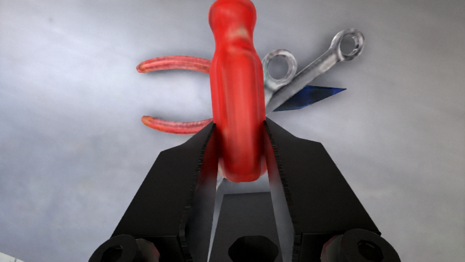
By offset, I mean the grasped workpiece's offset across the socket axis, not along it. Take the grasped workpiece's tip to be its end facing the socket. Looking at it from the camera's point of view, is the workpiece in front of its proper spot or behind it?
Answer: front

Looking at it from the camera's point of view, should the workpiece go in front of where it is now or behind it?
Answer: behind

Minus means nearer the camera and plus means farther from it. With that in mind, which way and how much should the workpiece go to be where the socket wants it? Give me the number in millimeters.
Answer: +2 mm

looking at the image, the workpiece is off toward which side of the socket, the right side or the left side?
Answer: the left side
